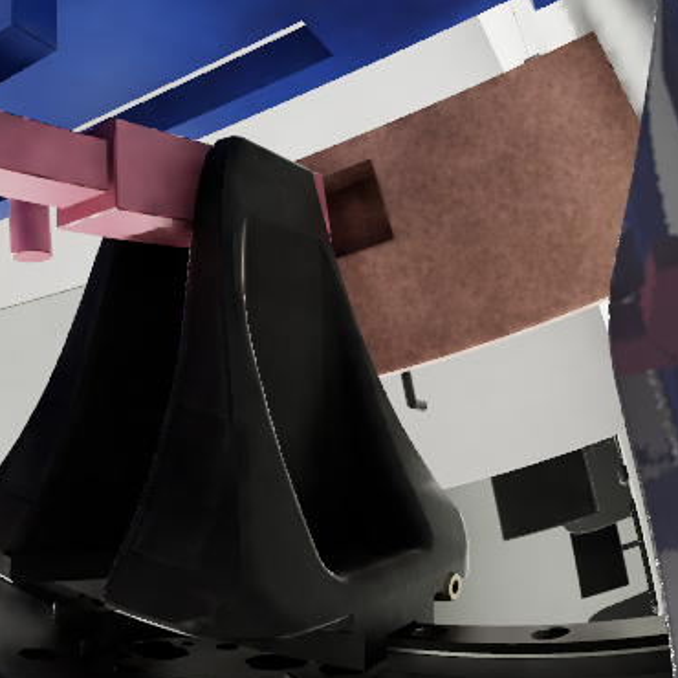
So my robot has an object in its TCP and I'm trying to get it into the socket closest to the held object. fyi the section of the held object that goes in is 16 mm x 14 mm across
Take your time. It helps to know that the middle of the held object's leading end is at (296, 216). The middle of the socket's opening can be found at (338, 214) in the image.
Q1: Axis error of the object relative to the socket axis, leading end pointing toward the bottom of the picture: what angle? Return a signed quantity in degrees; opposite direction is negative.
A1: -10
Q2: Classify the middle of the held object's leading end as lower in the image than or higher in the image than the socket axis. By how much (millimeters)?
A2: Lower, 4.4 mm
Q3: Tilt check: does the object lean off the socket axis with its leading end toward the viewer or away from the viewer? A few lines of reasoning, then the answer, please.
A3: Leading end at (296, 216)
50 mm back along its center line: (94, 177)
If it were straight, that would be at (150, 147)
The difference has a component of 42.3 px away from the viewer
At about 4.99 px/mm, that's 42.3 / 4.99 = 8.5 mm
Its rear end leans asin(8.5 / 50) = 10° that way, so its leading end points toward the viewer
Answer: Toward
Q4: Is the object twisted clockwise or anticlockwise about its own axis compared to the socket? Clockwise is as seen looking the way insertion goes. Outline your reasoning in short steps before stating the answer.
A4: Across its leading end, its midline runs from (292, 184) to (300, 249)
Matched to the socket, that would run from (288, 185) to (303, 248)
So it's rolled about 7° clockwise
Answer: Clockwise
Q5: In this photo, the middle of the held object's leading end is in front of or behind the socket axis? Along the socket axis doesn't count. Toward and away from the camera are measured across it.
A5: Behind
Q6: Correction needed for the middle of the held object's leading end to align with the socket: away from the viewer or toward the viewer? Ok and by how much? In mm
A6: Toward, 1.6 mm
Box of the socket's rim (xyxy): [286, 158, 394, 269]
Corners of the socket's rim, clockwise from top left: (286, 190), (370, 158), (394, 238), (305, 269)
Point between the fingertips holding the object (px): (210, 176)
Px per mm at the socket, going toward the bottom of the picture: 4.4
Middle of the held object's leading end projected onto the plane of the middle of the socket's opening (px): (323, 228)
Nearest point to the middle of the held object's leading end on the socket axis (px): (312, 200)
